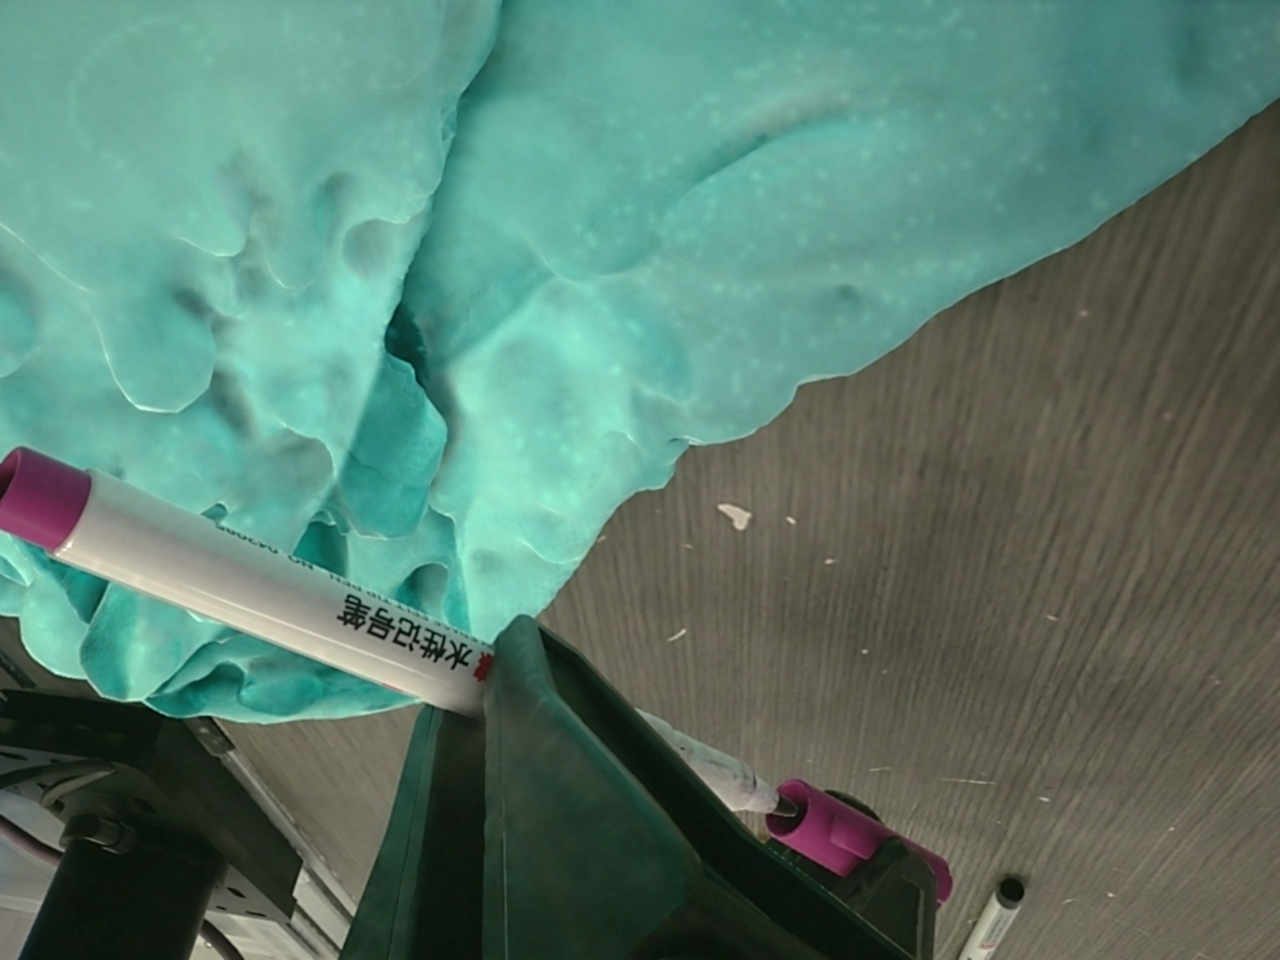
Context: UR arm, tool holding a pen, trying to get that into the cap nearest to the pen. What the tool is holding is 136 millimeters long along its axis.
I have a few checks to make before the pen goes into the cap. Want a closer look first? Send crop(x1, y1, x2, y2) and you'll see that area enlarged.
crop(620, 690, 850, 920)
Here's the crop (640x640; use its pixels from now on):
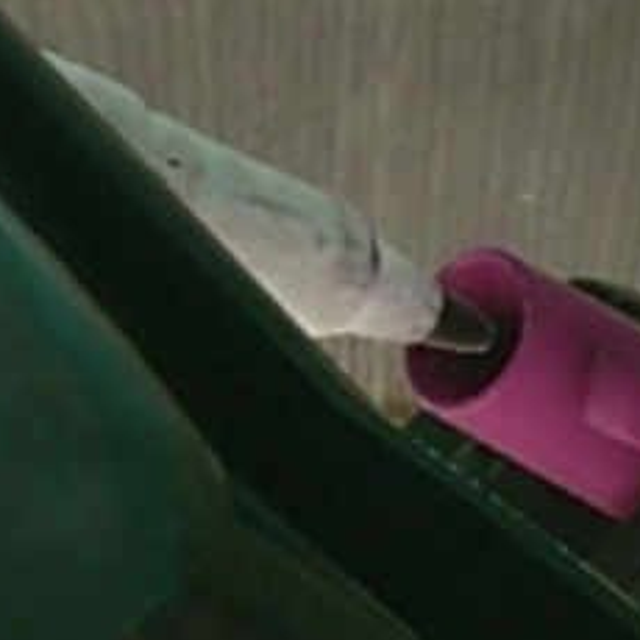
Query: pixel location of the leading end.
(486, 336)
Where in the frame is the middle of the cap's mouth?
(466, 328)
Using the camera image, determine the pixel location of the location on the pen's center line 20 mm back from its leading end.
(279, 251)
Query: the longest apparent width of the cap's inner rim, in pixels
149 px
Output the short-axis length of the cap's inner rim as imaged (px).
101 px
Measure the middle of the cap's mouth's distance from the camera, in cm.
22.4 cm
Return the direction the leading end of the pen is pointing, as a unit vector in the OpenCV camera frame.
[0.67, 0.41, 0.62]
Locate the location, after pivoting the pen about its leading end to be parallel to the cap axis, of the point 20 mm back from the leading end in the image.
(261, 208)
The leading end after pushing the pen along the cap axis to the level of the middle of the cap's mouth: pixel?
(502, 345)
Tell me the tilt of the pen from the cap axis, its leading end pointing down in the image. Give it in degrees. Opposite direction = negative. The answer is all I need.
-5
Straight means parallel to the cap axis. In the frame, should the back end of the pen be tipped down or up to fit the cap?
up
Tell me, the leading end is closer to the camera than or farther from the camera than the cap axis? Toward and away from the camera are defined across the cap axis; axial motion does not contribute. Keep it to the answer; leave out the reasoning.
Closer
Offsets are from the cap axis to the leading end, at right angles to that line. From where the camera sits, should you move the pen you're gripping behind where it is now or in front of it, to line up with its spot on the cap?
Behind
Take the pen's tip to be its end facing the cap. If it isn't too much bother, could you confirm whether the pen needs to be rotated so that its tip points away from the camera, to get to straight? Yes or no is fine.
No
